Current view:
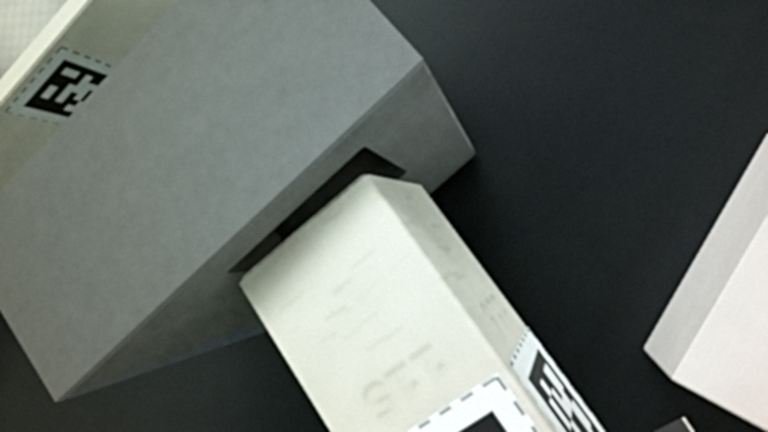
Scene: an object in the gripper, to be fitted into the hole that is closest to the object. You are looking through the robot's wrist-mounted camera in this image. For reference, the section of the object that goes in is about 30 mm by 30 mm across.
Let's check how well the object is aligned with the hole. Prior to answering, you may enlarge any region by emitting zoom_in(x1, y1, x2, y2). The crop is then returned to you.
zoom_in(150, 52, 530, 432)
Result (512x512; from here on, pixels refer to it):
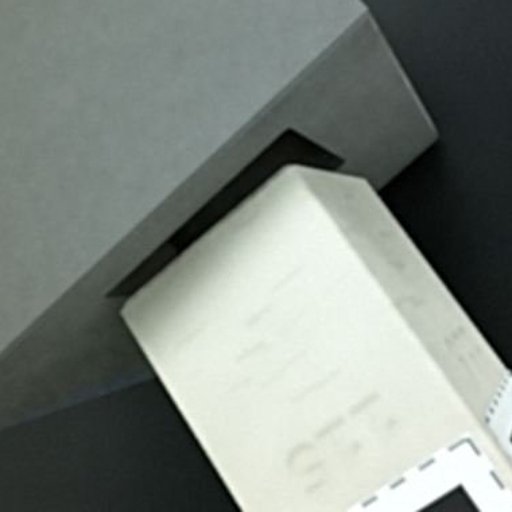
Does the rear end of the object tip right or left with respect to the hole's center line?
left
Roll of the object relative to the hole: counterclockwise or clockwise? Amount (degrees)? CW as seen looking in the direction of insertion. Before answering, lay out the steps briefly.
Across its leading end, its midline runs from (177, 297) to (331, 169)
Matched to the hole, that would run from (172, 298) to (335, 170)
So it's rolled about 6° counterclockwise
Answer: counterclockwise, 6 degrees
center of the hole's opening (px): (239, 221)
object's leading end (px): (251, 236)
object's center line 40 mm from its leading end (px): (421, 484)
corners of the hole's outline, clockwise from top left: (101, 298), (288, 126), (347, 161), (205, 287)
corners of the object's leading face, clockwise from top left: (115, 309), (289, 160), (363, 176), (225, 288)
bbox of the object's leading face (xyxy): [115, 160, 363, 309]
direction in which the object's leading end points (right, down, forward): [-0.57, -0.80, 0.21]
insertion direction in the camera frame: [-0.62, -0.76, 0.20]
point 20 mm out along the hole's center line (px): (329, 333)
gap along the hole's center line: 2.5 mm
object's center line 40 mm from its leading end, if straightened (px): (438, 471)
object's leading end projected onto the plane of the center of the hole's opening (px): (240, 222)
